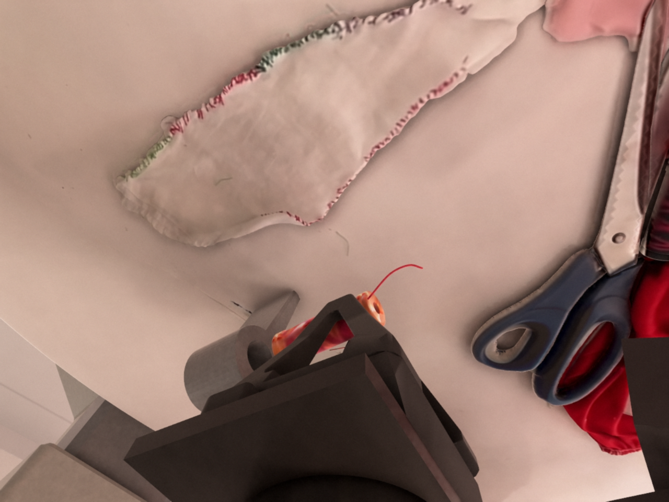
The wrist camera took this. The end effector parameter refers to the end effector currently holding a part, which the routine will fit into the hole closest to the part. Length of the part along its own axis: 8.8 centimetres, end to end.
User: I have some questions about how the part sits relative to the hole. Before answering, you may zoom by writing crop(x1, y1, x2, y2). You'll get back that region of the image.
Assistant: crop(150, 240, 370, 460)
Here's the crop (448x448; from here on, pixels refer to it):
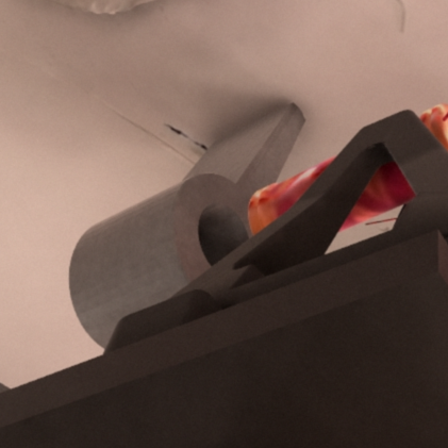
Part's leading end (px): [269, 224]
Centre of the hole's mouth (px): [225, 240]
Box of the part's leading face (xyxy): [245, 191, 291, 260]
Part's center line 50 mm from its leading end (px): [427, 153]
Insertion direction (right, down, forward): [-0.82, 0.43, 0.36]
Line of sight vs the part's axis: 55.8 degrees
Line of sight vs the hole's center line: 52.1 degrees
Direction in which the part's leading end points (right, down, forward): [-0.82, 0.44, 0.36]
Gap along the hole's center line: 12 mm
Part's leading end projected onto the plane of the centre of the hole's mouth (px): [234, 240]
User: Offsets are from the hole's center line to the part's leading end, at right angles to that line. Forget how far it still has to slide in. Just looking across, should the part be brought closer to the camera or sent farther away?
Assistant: closer
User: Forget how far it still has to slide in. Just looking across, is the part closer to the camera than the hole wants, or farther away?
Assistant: farther away
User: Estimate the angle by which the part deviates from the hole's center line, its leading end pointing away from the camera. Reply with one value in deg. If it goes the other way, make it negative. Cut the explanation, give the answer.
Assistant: -0.5
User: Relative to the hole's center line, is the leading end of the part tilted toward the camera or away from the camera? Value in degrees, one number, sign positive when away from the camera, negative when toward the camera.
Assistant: -0.5
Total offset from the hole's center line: 4 mm
